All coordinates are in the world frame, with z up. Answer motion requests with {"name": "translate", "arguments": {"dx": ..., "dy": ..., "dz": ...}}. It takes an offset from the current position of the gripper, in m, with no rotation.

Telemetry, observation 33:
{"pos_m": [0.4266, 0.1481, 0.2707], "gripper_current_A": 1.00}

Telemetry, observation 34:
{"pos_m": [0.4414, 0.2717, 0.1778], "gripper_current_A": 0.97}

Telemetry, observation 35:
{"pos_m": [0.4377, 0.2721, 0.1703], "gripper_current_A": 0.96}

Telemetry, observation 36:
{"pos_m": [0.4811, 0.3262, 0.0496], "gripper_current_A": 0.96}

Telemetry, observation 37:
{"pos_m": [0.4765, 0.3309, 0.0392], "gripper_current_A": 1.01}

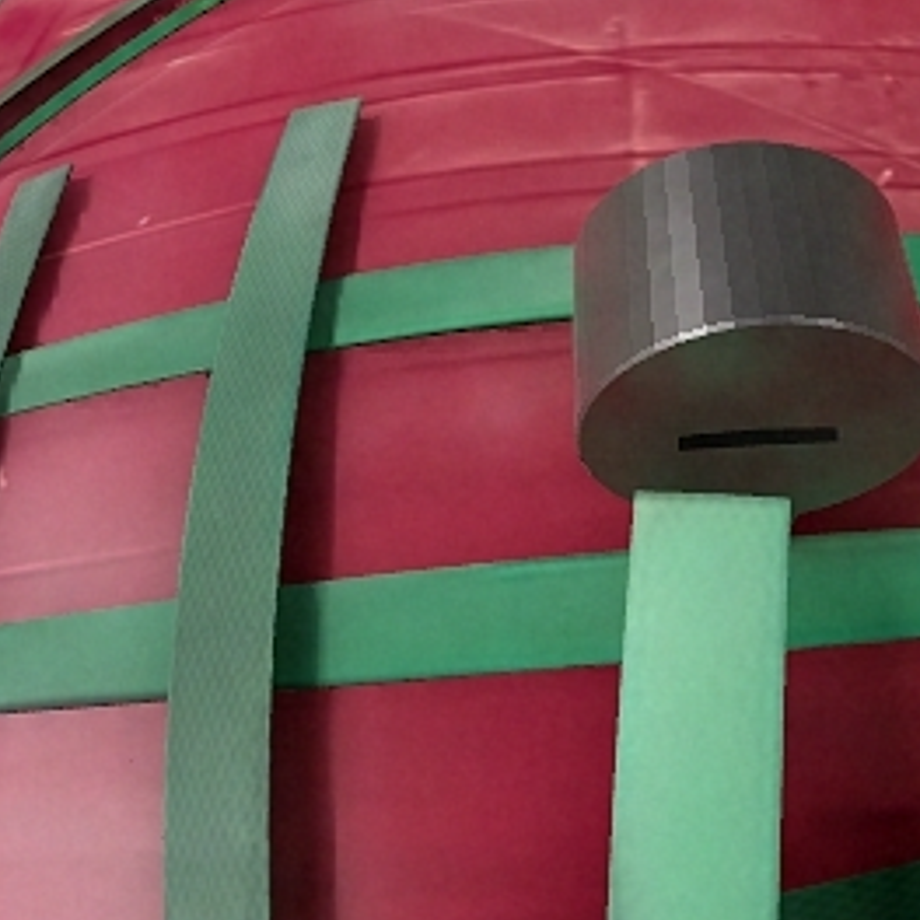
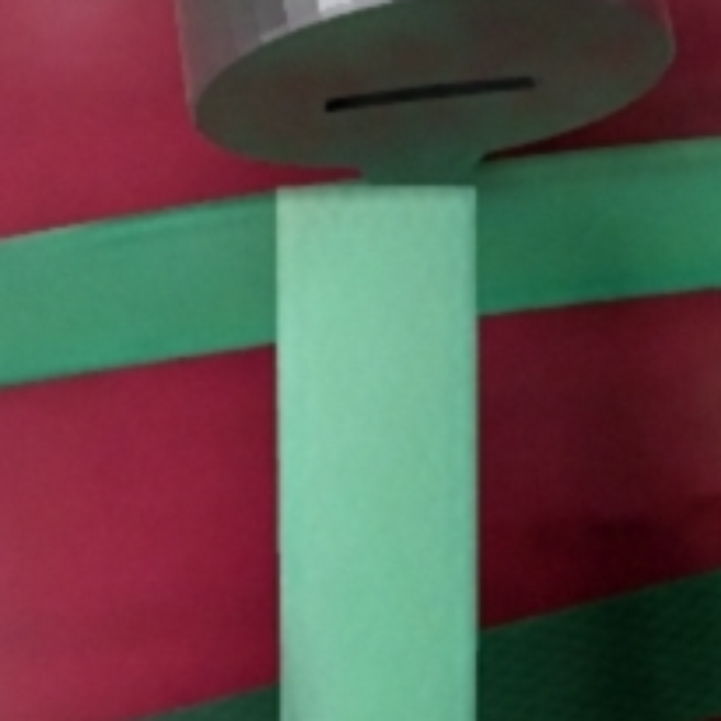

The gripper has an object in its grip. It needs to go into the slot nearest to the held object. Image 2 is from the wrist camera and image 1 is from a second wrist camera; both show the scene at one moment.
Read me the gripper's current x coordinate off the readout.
0.4765
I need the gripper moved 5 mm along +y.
{"name": "translate", "arguments": {"dx": 0.0000, "dy": 0.0050, "dz": 0.0000}}
